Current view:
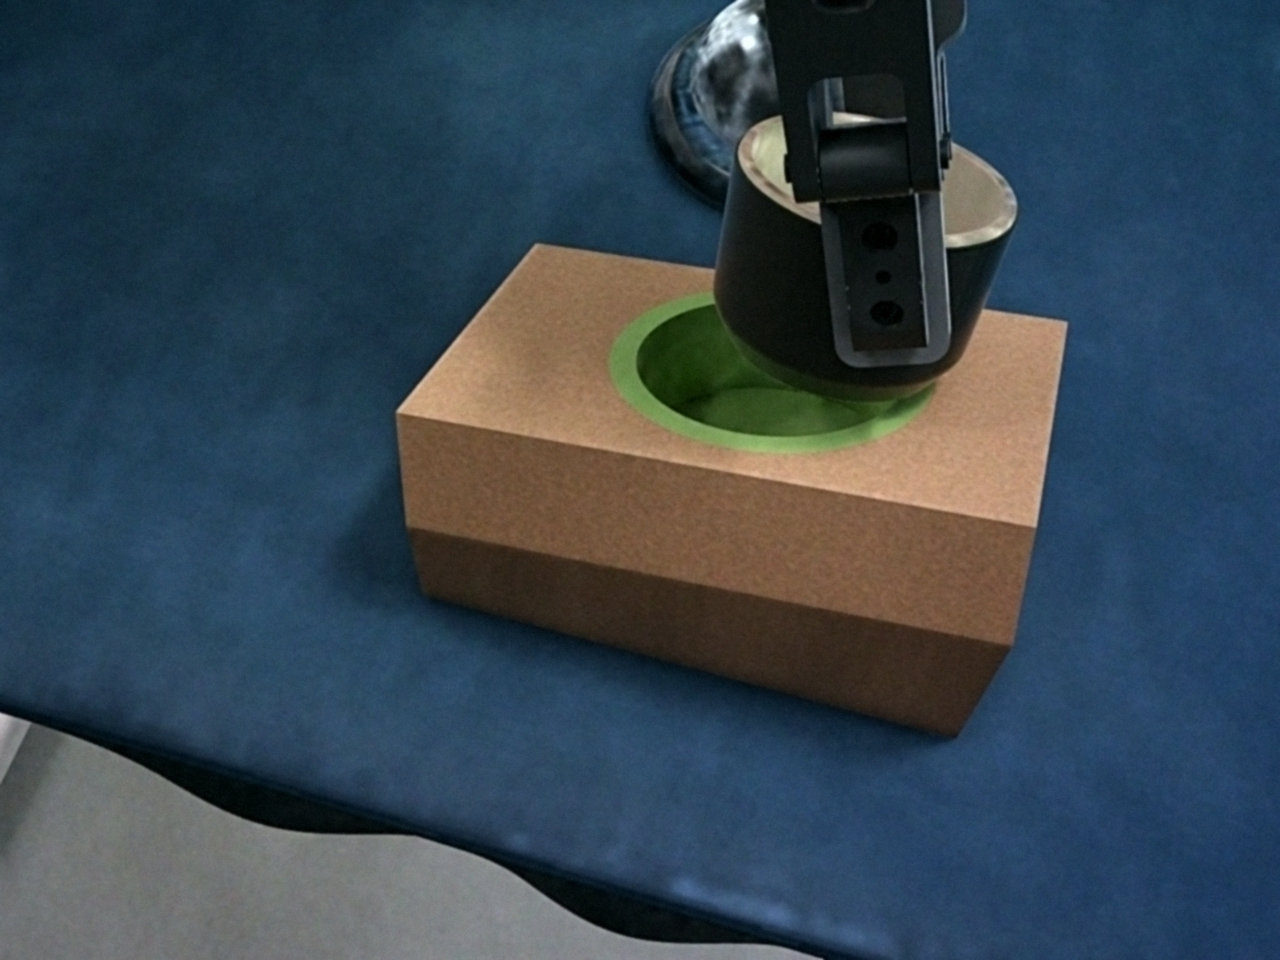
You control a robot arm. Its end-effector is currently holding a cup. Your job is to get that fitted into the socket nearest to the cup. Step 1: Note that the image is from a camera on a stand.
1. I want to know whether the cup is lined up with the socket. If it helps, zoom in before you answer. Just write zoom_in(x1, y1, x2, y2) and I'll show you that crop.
zoom_in(540, 40, 1280, 780)
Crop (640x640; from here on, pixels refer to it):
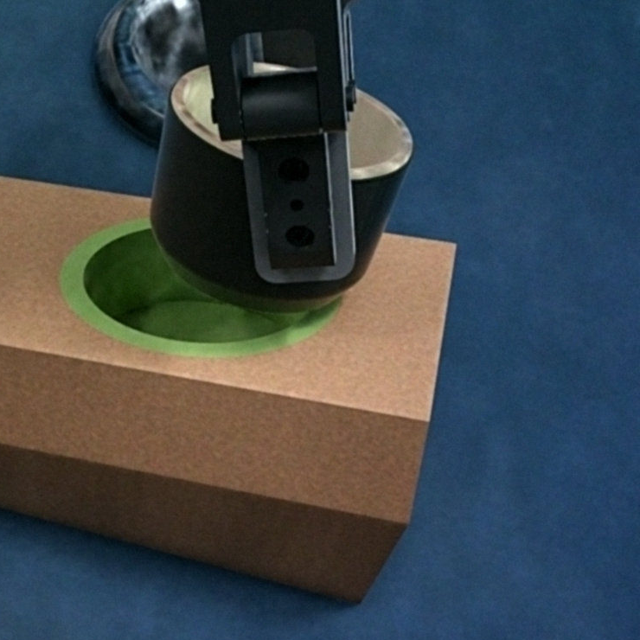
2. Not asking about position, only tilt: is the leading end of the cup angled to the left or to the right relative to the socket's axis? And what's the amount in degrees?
Left, 9°
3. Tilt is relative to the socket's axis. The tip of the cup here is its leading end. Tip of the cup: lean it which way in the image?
Right
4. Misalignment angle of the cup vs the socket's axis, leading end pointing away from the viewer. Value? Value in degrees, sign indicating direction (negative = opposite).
1
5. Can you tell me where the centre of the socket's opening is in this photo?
(199, 279)
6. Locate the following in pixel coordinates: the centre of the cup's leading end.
(251, 261)
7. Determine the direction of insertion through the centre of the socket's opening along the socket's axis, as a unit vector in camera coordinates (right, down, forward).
[-0.01, 0.82, 0.57]
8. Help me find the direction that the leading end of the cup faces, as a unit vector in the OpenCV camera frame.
[-0.16, 0.79, 0.59]
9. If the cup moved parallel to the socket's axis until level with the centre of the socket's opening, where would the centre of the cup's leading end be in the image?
(249, 285)
